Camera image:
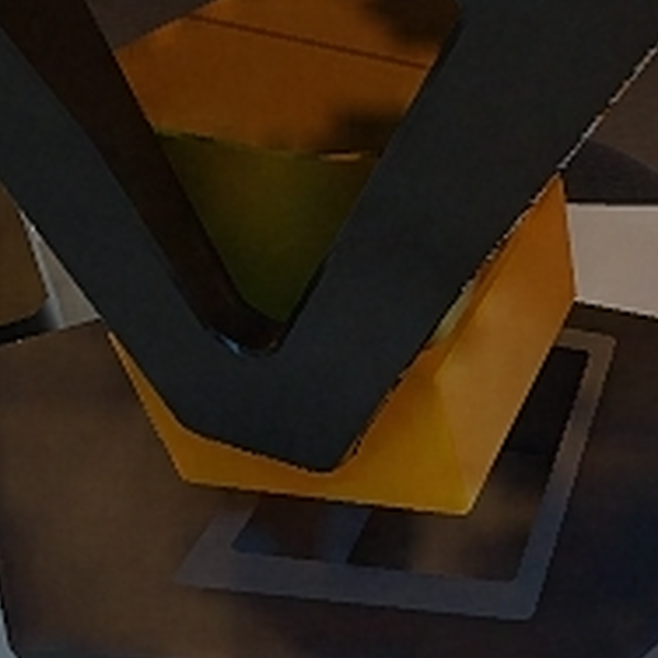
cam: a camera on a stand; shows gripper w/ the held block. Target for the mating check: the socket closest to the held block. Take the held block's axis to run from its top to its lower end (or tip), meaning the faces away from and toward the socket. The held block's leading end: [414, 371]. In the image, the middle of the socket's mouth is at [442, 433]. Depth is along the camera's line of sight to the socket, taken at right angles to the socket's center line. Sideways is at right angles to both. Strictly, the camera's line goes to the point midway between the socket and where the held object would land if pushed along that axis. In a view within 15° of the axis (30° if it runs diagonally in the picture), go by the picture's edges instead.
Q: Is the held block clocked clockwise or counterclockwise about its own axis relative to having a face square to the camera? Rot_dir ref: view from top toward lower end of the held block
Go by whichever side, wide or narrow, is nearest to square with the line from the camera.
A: Clockwise
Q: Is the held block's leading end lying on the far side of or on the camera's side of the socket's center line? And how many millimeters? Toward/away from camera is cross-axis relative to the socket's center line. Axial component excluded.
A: Far side, 1.2 mm
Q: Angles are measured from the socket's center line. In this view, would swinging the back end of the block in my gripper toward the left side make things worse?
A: Yes
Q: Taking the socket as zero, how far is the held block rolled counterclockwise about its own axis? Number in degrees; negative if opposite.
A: -3
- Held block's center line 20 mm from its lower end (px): [376, 226]
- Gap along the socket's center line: 9.5 mm
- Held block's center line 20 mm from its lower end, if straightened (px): [386, 227]
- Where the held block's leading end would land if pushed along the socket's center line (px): [426, 428]
